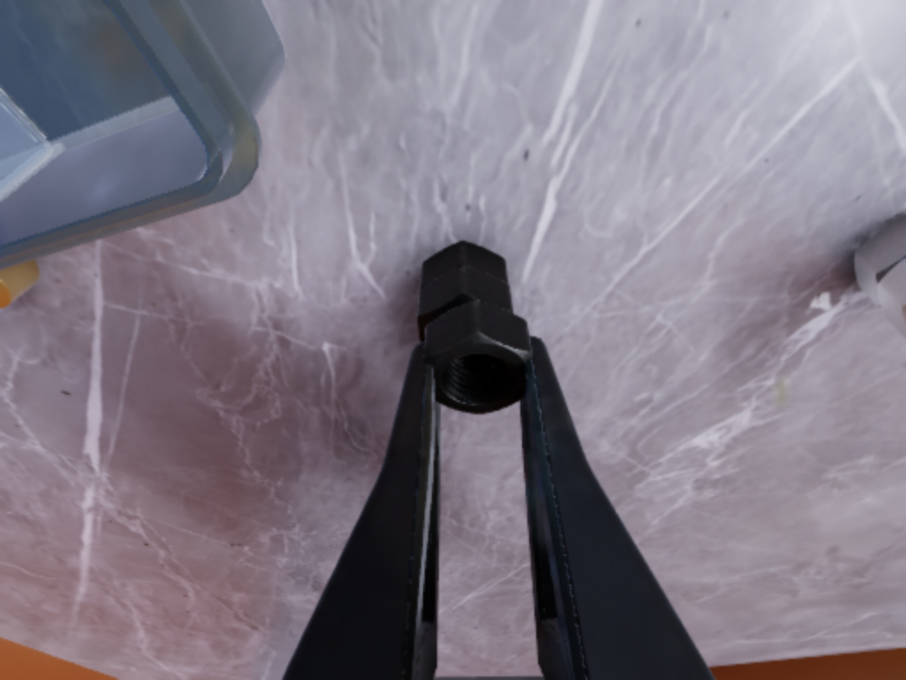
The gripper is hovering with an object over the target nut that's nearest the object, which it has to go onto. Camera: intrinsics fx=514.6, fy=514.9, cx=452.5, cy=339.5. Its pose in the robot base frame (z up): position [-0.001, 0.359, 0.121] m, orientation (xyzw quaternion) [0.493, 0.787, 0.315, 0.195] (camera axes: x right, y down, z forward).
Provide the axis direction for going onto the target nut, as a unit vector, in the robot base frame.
[0.00, 0.00, -1.00]
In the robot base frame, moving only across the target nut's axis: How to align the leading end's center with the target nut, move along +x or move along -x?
+x
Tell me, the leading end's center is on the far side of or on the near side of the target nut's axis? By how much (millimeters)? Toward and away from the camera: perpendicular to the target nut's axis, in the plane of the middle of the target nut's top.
near side, 2 mm
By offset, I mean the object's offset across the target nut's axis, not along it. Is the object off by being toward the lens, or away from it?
Toward the lens, 2 mm.
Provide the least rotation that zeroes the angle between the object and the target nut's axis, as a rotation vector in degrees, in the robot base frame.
[-1, 1, 0]
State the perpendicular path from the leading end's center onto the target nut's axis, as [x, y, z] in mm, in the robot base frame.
[3.1, -1.2, 0.0]
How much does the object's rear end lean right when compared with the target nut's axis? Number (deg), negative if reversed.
0
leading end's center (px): x=477, y=341
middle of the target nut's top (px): x=466, y=337
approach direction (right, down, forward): [0.00, -0.69, 0.73]
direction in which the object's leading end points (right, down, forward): [0.00, -0.68, 0.74]
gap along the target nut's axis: 4 mm
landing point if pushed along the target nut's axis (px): x=476, y=331
